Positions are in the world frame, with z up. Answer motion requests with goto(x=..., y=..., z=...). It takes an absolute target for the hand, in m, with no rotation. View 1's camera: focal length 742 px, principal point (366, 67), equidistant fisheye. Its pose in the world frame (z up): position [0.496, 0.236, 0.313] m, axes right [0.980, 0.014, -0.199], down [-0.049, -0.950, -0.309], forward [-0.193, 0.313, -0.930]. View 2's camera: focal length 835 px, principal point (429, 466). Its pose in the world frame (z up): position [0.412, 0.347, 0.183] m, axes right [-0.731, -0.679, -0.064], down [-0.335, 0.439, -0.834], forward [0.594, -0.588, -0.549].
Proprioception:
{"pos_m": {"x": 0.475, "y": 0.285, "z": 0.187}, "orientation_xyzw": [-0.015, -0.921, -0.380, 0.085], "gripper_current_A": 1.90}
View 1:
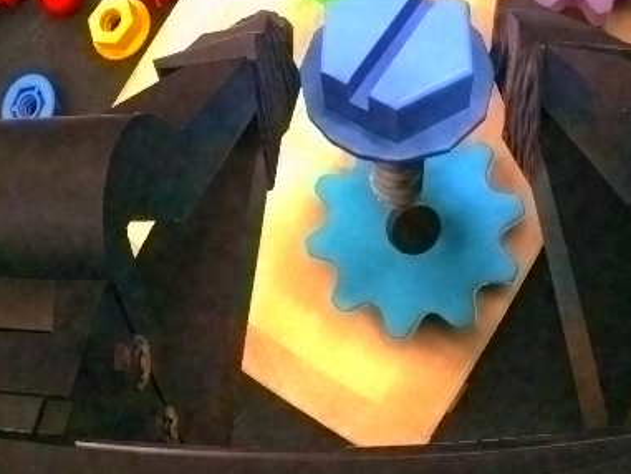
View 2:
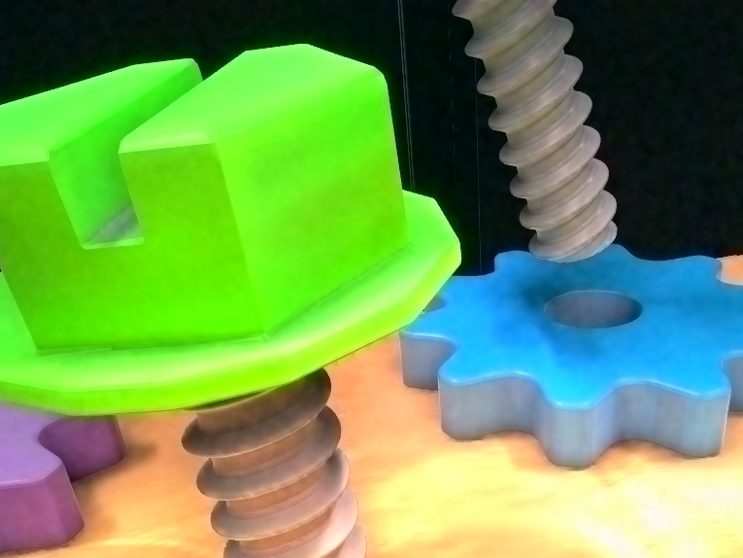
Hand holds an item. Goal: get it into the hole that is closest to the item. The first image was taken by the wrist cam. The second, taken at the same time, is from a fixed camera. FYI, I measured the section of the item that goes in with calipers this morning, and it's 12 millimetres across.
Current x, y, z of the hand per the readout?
{"x": 0.475, "y": 0.285, "z": 0.187}
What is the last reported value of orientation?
[-0.015, -0.921, -0.380, 0.085]
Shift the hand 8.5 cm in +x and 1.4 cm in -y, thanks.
goto(x=0.560, y=0.271, z=0.187)
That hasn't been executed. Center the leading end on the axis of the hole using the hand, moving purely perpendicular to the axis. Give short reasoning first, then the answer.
Now at {"x": 0.475, "y": 0.285, "z": 0.187}
Move by {"x": 0.002, "y": -0.008, "z": 0.000}
x: 0.475 + 0.002 = 0.477
y: 0.285 - 0.008 = 0.277
z: 0.187 + 0.000 = 0.187
So: goto(x=0.477, y=0.277, z=0.187)
